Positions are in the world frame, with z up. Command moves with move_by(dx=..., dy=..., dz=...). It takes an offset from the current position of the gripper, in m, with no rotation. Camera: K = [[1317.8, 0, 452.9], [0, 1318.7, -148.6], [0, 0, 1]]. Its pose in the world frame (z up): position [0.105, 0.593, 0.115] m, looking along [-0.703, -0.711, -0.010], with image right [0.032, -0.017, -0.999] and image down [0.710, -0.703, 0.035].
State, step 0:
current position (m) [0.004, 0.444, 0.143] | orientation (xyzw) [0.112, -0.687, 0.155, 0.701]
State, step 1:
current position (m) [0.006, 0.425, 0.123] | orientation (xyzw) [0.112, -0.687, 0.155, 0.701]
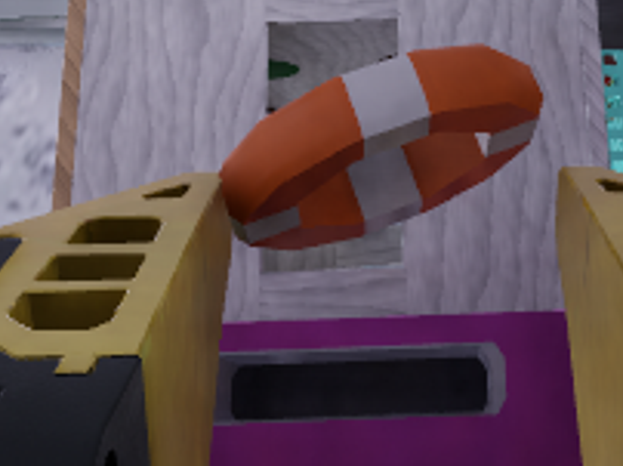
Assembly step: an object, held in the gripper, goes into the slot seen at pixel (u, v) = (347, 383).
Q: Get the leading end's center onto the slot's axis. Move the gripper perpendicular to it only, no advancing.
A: move_by(dx=0.024, dy=-0.009, dz=0.007)
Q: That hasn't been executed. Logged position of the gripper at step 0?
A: [0.004, 0.444, 0.143]
